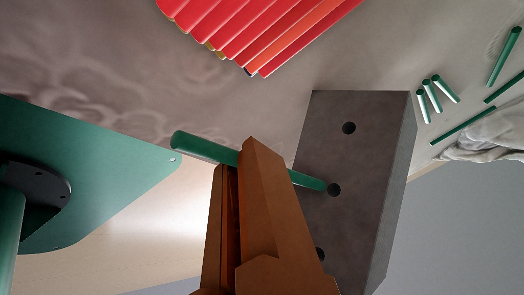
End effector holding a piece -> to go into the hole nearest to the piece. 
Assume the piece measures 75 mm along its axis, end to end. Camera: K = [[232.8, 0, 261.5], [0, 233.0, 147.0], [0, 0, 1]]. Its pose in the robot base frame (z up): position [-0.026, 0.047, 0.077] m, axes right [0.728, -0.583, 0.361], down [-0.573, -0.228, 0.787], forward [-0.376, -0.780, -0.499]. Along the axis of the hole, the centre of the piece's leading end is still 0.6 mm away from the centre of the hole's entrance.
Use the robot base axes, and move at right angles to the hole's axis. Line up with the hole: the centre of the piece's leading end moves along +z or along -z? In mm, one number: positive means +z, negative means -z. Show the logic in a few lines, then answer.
Move down in the image ≈ 0.4 mm, along [-0.69, 0.00, 0.72]
Move farther from the camera ≈ -5.9 mm, along [-0.72, 0.00, -0.69]
z: 0.4 × 0.72 + -5.9 × -0.69 = 4.4 mm
Final answer: 4.4
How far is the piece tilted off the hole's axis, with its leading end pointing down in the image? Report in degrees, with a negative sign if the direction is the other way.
2
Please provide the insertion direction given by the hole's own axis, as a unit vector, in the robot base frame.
[0.00, -1.00, 0.00]
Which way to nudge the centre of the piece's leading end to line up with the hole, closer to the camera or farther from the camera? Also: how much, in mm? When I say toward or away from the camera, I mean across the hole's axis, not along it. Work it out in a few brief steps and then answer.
Leading end at (321, 185), hole at (333, 189)
Gap along the axis ≈ 0.6 mm
Pushed straight in, it lands at (321, 186)
Its miss has a component of 12.6 px farther from the camera
Scale that way ≈ 2.12 px/mm
Offset = 12.6 / 2.12 = 5.9 mm
Final answer: 5.9 mm closer
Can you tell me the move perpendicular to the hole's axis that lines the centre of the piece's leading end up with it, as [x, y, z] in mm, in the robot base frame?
[4.0, 0.0, 4.4]
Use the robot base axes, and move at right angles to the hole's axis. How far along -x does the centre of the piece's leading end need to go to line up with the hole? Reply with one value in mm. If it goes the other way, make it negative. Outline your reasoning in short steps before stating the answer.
Move down in the image ≈ 0.4 mm, along [-0.69, 0.00, 0.72]
Move farther from the camera ≈ -5.9 mm, along [-0.72, 0.00, -0.69]
x: 0.4 × -0.69 + -5.9 × -0.72 = 4.0 mm
Final answer: -4.0
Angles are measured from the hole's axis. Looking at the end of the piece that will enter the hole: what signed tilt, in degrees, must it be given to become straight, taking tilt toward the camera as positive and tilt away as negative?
-5°
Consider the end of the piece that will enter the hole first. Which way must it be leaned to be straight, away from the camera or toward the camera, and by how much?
Away from the camera, 5°
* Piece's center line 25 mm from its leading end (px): (291, 176)
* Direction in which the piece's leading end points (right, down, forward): [0.65, 0.27, 0.71]
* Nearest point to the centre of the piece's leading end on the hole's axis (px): (333, 189)
